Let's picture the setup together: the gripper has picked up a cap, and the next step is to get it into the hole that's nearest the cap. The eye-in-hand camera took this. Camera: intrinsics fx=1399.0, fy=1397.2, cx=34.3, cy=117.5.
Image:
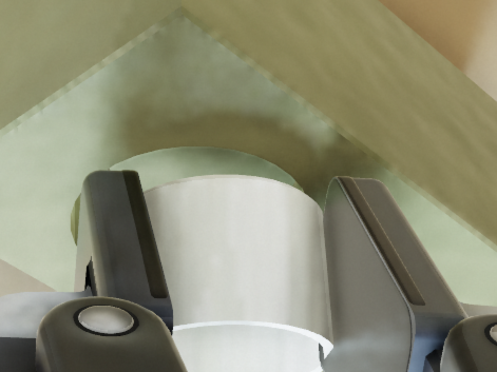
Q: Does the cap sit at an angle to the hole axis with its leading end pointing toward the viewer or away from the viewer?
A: Toward

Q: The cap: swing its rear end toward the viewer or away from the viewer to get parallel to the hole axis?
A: Toward

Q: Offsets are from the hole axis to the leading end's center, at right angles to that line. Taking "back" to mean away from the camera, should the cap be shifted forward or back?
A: back

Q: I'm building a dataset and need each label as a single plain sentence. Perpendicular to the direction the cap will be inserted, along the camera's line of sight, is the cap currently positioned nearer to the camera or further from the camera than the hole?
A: It is positioned nearer to the camera.

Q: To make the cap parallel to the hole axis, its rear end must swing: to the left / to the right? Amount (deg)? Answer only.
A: 1 degree right

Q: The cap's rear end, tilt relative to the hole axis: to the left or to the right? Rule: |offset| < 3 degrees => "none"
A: none
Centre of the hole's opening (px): [189, 223]
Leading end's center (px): [216, 216]
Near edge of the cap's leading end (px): [214, 170]
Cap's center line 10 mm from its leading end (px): [221, 291]
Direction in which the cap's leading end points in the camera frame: [0.01, -0.88, 0.48]
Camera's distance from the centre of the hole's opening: 18.9 cm
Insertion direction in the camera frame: [0.02, -0.75, 0.66]
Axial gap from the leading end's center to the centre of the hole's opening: 6.5 mm
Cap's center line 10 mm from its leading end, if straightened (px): [222, 282]
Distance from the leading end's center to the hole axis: 10.3 mm
